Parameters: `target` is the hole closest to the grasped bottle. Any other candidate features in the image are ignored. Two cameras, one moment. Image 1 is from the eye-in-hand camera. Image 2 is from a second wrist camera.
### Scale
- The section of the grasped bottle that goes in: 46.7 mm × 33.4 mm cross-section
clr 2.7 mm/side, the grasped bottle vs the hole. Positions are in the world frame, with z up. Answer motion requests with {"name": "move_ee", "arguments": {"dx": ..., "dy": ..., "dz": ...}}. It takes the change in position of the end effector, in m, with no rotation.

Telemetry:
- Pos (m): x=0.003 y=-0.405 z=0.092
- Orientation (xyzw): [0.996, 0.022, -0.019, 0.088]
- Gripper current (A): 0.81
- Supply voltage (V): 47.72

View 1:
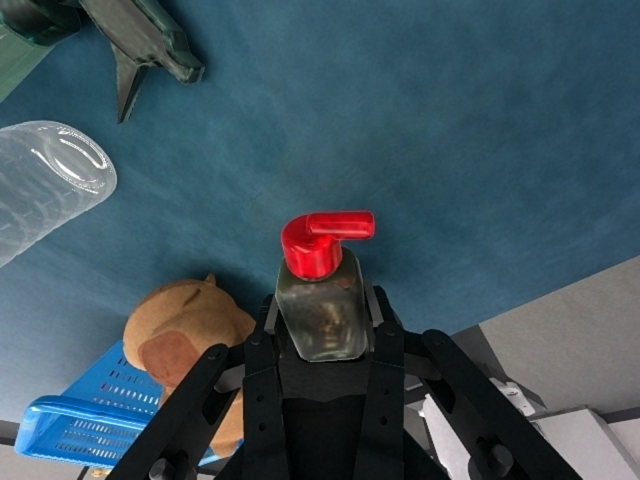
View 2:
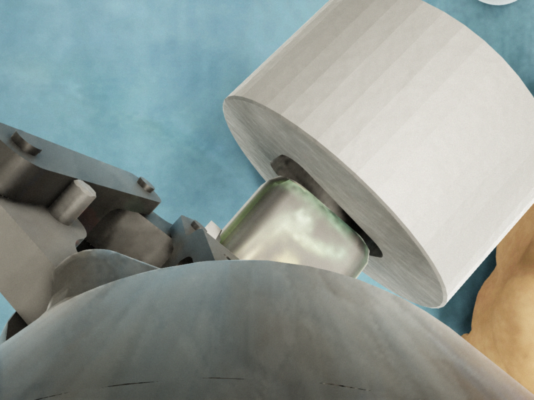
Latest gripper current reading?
0.81 A
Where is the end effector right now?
x=0.003 y=-0.405 z=0.092
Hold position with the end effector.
{"name": "move_ee", "arguments": {"dx": 0.000, "dy": 0.000, "dz": 0.000}}
